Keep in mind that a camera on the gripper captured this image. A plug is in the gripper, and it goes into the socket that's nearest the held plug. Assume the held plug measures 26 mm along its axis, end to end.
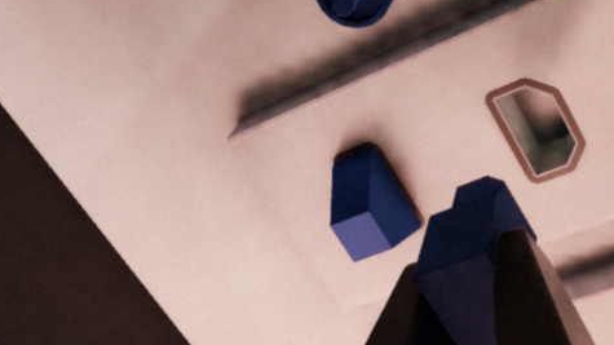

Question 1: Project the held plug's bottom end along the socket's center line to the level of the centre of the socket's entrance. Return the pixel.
[512, 138]
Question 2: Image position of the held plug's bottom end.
[499, 217]
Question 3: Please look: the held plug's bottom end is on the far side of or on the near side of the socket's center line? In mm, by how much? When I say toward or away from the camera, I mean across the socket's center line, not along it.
2.9 mm to the far side
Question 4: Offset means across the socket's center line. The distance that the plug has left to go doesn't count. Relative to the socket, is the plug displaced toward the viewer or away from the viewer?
Away from the viewer
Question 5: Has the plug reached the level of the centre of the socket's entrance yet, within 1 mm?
no
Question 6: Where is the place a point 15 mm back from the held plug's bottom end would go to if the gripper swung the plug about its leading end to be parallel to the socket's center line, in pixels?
[491, 271]
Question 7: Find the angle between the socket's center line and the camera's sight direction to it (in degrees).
29
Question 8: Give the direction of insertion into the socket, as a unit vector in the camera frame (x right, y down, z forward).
[0.17, -0.46, 0.87]
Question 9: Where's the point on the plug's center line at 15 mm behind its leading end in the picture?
[490, 272]
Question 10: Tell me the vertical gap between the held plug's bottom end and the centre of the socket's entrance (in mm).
27.5
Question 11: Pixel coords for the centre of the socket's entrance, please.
[539, 129]
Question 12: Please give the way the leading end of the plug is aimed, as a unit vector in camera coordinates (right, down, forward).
[0.18, -0.48, 0.86]
